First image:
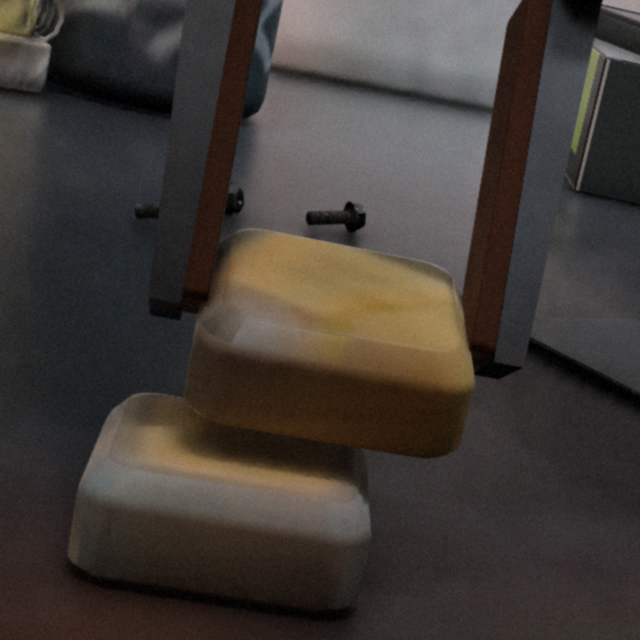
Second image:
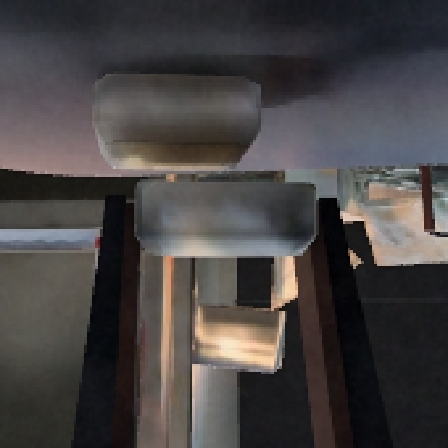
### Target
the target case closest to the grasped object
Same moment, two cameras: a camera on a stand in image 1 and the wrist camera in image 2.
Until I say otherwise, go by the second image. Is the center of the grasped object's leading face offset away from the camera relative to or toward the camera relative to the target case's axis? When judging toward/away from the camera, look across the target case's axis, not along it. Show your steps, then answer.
The second image: leading end at (221, 182), target case at (175, 158)
The first image: leading end at (324, 381), target case at (239, 442)
Let g be the gap along the axis, d the offset away from the second image's camera, and s the offset to the right in the second image
s ≈ 9.8 mm
In the second image it looks 4.8 mm out along the axis: 0.98 g + 0.21 d - 0.01 s = 4.8
In the first image it looks 9.5 mm out along the axis: 0.94 g - 0.33 d + 0.03 s = 9.5
Solving: g = 6.8 mm, d = -8.5 mm
Answer: toward
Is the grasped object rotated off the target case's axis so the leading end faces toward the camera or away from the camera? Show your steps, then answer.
If it were straight, the grasped object would be seen about 80° from end-on
It's seen about 89° from end-on
Its rear end leans 89 - 80 = 9° away from the camera, so its leading end points toward the camera
Answer: toward
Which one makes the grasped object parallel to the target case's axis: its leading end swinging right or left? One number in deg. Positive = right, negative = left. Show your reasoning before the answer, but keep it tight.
Leading end at (221, 182)
10 mm back along its center line: (221, 232)
If it were straight, that would be at (222, 232)
The difference has a component of 0.7 px left
At about 5.02 px/mm, that's 0.7 / 5.02 = 0.1 mm
Its rear end leans asin(0.1 / 10) = 1° that way, so its leading end points right
Answer: -1
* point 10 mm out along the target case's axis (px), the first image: (253, 365)
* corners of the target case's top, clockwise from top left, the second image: (100, 140), (254, 143), (234, 172), (107, 170)
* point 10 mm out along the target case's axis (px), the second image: (174, 204)
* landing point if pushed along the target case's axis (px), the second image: (221, 149)
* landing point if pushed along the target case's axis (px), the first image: (314, 431)
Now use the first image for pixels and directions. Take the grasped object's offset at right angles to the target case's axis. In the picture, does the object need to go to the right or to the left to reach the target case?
It needs to go to the left.
